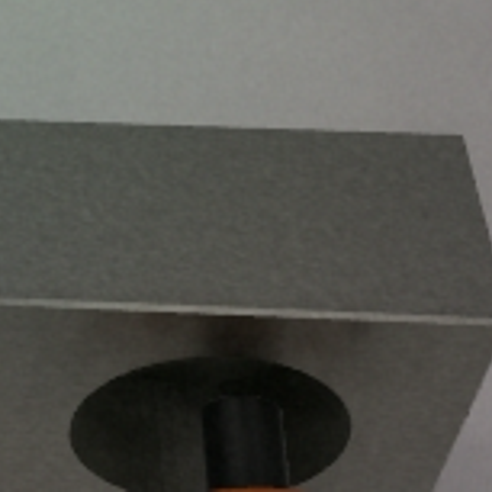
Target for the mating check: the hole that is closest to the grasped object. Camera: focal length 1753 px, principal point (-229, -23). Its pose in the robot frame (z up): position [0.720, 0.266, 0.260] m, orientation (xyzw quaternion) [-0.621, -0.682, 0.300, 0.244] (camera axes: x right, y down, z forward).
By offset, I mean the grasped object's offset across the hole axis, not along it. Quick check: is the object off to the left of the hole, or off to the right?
It's off to the right.
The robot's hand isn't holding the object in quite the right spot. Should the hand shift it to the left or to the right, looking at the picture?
It should shift it to the left.
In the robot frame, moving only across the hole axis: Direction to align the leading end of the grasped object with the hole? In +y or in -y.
-y
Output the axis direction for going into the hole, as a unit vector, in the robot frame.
[-1.00, -0.03, 0.00]
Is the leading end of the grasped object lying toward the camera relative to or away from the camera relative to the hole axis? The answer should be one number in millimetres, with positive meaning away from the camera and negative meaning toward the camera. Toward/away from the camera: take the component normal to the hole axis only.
-8
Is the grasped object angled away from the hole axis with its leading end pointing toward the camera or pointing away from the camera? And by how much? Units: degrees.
Toward, 12°
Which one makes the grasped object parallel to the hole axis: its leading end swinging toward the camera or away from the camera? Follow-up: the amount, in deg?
Away, 12°
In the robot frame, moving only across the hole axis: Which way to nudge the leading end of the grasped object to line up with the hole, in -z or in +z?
-z
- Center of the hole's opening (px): (208, 433)
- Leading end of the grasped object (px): (239, 407)
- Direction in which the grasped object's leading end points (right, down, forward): [0.05, -0.83, 0.55]
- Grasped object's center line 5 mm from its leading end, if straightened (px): (244, 446)
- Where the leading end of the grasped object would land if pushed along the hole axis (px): (238, 396)
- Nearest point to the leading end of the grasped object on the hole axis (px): (209, 444)
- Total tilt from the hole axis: 12°
